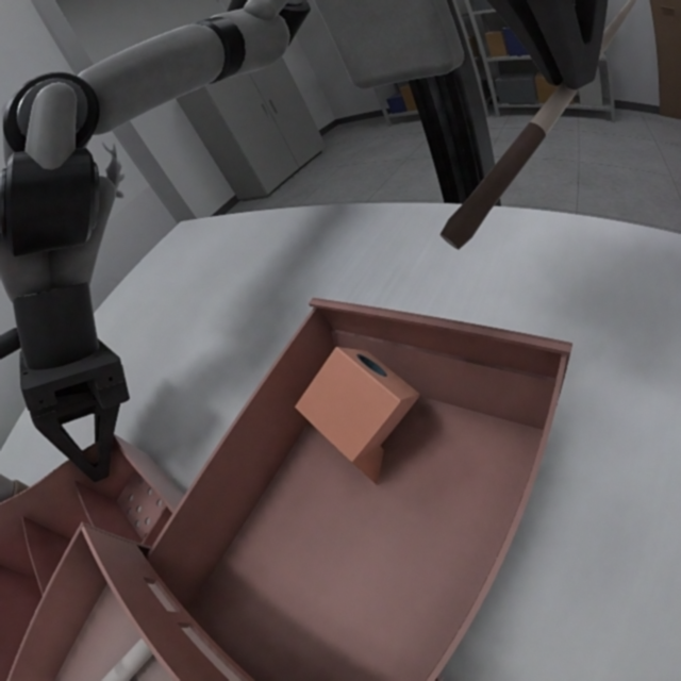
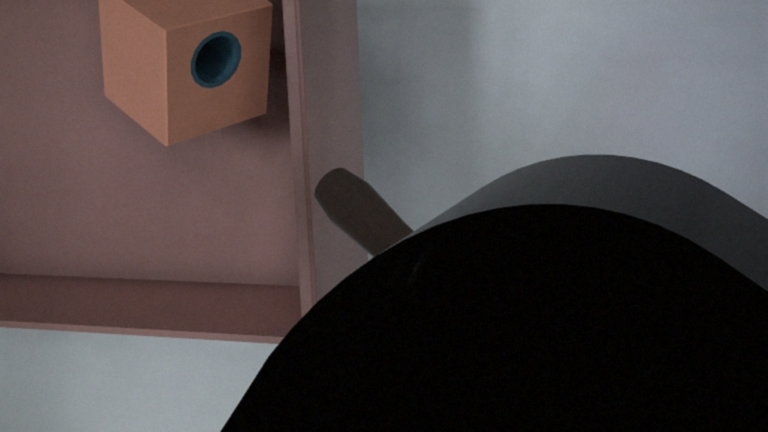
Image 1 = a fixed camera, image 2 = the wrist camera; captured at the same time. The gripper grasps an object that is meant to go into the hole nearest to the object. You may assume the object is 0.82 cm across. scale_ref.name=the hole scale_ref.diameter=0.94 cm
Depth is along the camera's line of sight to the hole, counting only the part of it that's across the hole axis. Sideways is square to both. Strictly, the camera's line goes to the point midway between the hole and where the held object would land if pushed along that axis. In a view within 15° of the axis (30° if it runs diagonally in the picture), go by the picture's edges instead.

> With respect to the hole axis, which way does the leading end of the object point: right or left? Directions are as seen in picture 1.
left

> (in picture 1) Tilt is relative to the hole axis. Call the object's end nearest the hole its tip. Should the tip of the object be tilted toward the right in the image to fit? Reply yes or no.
yes

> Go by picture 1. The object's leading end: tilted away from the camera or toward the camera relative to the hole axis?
away

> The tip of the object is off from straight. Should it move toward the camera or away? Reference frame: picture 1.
toward

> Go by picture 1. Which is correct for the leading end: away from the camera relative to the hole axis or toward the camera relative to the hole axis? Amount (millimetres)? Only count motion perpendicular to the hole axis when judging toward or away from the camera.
toward, 7.8 mm

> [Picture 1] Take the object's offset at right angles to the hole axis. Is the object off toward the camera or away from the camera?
toward the camera
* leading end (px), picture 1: (449, 242)
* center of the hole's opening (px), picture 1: (372, 365)
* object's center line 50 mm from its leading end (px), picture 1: (543, 121)
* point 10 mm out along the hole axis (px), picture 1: (391, 338)
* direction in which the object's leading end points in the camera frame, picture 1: [-0.60, 0.75, 0.28]
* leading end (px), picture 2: (331, 185)
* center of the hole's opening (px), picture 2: (216, 60)
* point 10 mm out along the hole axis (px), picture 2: (249, 82)
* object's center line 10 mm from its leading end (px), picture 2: (372, 223)
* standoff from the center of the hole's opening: 42.1 mm
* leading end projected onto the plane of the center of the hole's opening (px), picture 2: (179, 72)
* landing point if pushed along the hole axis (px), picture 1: (363, 365)
